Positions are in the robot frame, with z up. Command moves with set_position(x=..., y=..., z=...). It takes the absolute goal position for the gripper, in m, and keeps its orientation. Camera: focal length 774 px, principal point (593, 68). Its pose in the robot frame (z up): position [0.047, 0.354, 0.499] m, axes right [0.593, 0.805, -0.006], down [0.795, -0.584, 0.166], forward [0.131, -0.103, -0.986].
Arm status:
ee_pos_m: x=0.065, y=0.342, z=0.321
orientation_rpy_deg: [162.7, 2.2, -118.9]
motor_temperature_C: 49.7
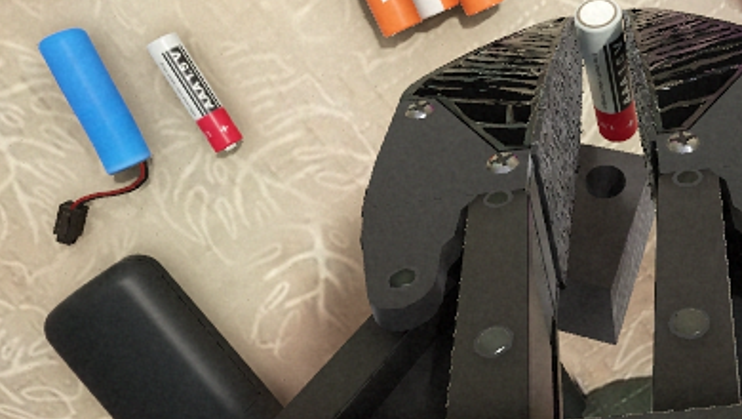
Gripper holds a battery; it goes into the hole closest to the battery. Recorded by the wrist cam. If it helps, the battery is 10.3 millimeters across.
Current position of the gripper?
x=0.065, y=0.342, z=0.321
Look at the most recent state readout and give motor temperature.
49.7 C
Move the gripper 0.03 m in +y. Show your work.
Now at x=0.065, y=0.342, z=0.321
Move by x=0.000, y=0.030, z=0.000
x: 0.065 + 0.000 = 0.065
y: 0.342 + 0.030 = 0.372
z: 0.321 + 0.000 = 0.321
Answer: set_position(x=0.065, y=0.372, z=0.321)
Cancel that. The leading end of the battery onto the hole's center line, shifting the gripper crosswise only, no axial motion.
set_position(x=0.061, y=0.339, z=0.318)
